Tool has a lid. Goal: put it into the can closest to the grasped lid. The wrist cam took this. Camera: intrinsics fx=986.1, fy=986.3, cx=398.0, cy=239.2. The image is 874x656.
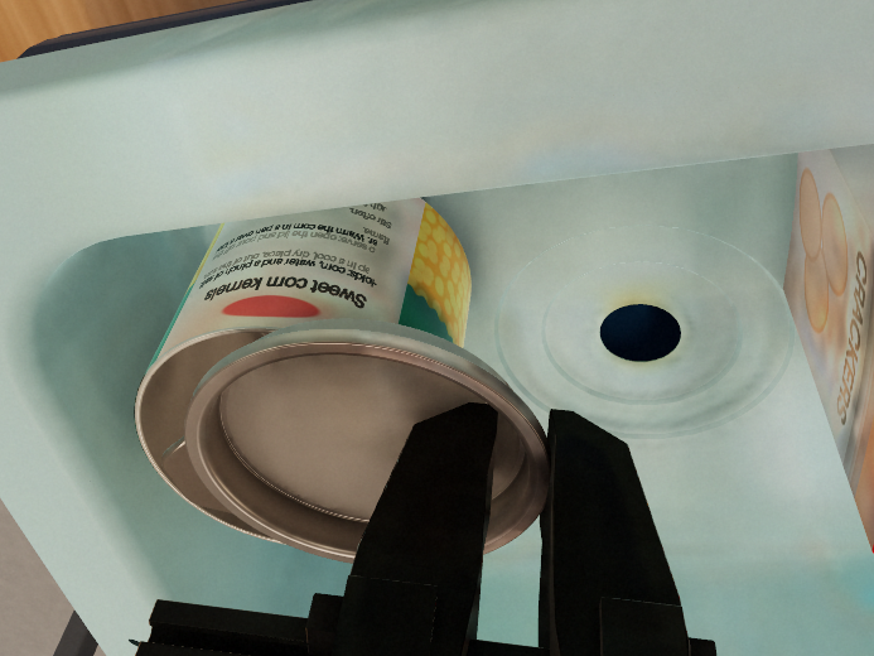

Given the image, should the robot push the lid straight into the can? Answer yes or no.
No. Swing the lid's back end 5° to the near side, pivoting on its leading end. Shift the lid 0.0137 m left and 0.0171 m to the far side. Then push it straight in.
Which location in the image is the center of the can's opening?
(288, 448)
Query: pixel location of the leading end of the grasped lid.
(372, 426)
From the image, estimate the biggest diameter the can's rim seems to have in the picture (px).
305
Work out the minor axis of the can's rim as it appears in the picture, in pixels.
202
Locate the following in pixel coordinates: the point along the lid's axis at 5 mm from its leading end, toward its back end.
(368, 450)
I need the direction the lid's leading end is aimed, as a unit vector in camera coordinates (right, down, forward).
[0.13, -0.65, 0.75]
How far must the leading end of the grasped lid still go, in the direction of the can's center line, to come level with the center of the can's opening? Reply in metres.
0.0048 m
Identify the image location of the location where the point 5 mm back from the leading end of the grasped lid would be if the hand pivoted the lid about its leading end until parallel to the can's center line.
(367, 448)
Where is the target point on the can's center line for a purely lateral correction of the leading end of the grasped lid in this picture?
(282, 467)
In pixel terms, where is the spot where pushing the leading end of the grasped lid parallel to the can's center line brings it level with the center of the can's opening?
(377, 407)
